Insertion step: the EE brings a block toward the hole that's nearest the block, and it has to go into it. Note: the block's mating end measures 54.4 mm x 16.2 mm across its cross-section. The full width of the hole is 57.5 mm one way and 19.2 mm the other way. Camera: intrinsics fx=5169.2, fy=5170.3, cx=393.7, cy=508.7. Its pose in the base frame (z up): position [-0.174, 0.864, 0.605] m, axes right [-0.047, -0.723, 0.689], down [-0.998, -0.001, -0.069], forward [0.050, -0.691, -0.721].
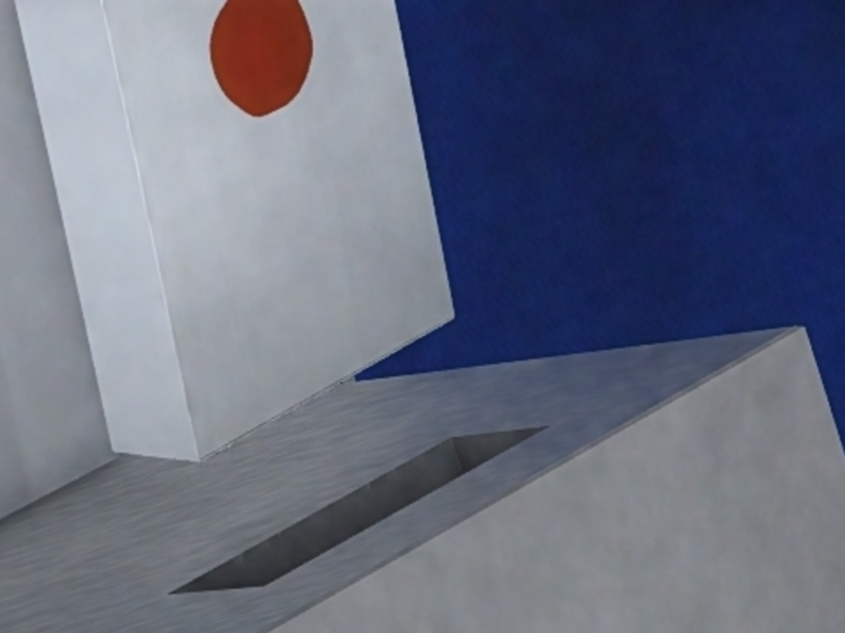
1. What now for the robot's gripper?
Swing the block's back end 7° to the left and 8° away from the viewer, pivoting on its leading end. Move the block 4.1 mm to the right and 25.3 mm toward the viewer. Then guide it straight in.
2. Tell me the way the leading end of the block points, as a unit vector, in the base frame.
[-0.91, -0.37, -0.18]
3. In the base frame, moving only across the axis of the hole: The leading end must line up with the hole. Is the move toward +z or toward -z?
+z
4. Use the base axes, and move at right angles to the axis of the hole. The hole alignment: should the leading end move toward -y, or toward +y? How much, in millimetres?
12.9 mm +y
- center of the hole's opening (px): (361, 508)
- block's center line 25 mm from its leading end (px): (251, 212)
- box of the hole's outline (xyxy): [165, 426, 550, 594]
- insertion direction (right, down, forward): [0.31, 0.93, 0.21]
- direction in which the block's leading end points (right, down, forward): [0.18, 0.92, 0.34]
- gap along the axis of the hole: 14.5 mm
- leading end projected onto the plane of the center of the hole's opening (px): (320, 482)
